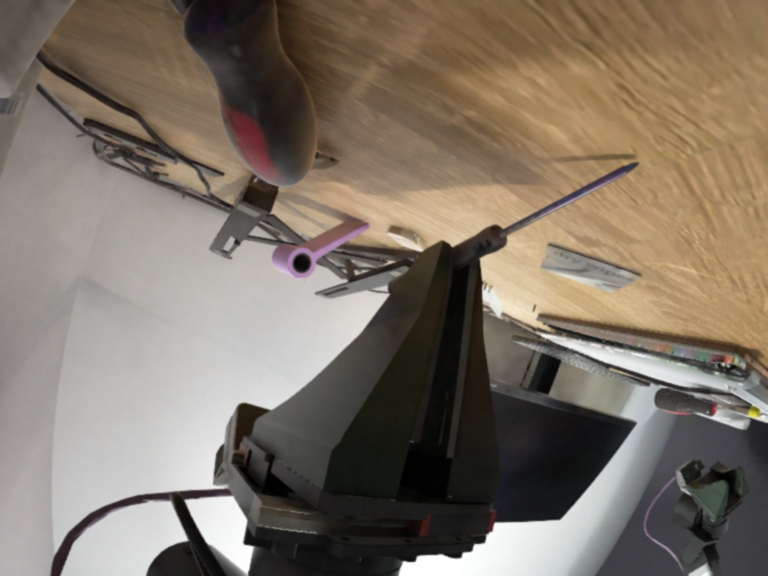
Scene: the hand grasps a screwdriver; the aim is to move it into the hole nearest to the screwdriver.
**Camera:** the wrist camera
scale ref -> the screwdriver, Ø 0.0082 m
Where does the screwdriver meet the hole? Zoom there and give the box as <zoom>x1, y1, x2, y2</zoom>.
<zoom>230, 200, 420, 390</zoom>
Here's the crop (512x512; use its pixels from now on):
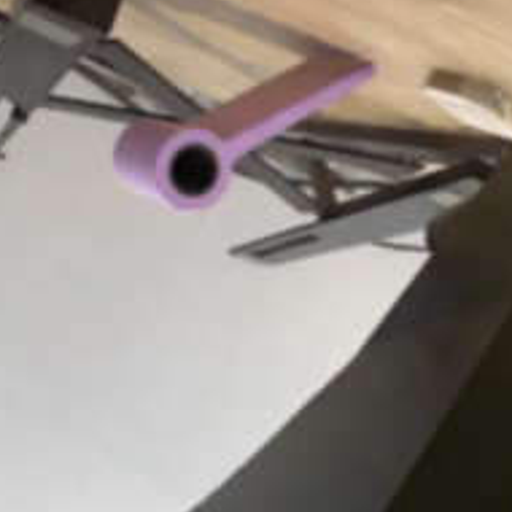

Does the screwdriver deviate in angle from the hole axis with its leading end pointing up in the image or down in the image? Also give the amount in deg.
Unclear from this view: probably between 9° up and 47° down. A closer look or another angle would help.

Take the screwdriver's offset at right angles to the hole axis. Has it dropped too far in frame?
No

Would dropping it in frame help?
Yes

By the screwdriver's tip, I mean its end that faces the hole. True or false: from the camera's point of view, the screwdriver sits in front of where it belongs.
True
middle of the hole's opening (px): (194, 170)
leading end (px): (444, 240)
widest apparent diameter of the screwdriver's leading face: 54 px
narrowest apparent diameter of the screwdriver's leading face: 42 px
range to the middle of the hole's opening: 27.2 cm
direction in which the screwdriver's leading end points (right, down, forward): [-0.53, 0.28, 0.80]
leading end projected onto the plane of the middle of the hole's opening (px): (171, 155)
